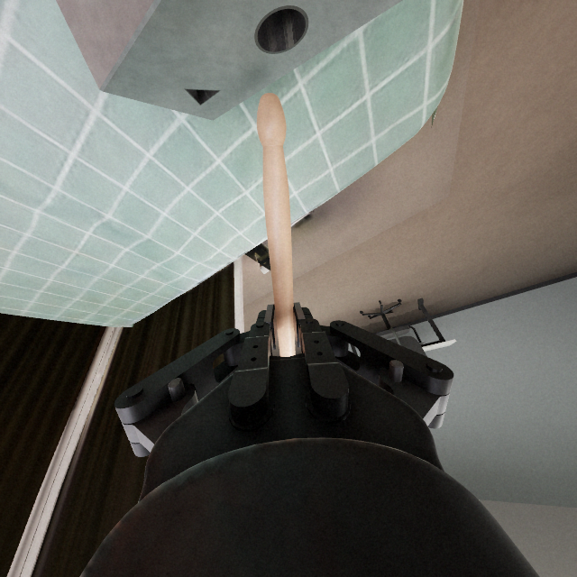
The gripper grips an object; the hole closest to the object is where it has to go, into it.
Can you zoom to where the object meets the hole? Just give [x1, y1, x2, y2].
[150, 0, 450, 300]
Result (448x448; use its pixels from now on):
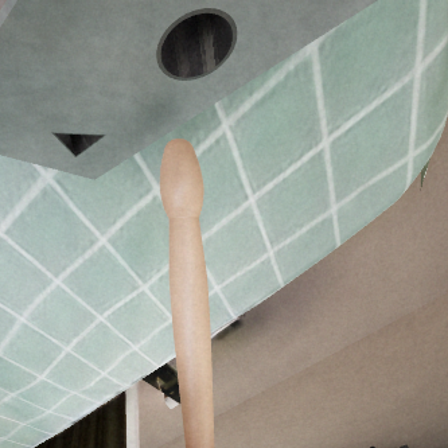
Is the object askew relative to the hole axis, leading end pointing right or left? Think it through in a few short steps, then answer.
Leading end at (178, 141)
50 mm back along its center line: (191, 317)
If it were straight, that would be at (208, 316)
The difference has a component of 18.2 px left
At about 2.5 px/mm, that's 18.2 / 2.5 = 7.3 mm
Its rear end leans asin(7.3 / 50) = 8° that way, so its leading end points right
=> Right
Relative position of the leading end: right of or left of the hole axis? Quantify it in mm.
Left, 8.5 mm
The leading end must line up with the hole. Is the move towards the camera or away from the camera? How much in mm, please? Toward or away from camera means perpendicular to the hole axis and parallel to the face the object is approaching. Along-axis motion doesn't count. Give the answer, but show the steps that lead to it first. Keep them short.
Leading end at (178, 141), hole at (196, 49)
Gap along the axis ≈ 9.6 mm
Pushed straight in, it lands at (170, 95)
Its miss has a component of 36.6 px away from the camera
Scale that way ≈ 2.79 px/mm
Offset = 36.6 / 2.79 = 13.1 mm
=> Towards, 13.1 mm
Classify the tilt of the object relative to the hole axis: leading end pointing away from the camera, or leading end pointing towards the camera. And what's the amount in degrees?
Towards, 5°
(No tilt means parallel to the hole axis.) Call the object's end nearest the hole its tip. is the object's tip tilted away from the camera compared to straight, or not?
no
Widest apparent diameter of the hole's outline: 78 px
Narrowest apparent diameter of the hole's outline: 56 px
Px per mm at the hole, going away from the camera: 3.4
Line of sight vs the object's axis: 75°
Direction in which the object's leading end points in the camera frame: [-0.04, -0.84, -0.55]
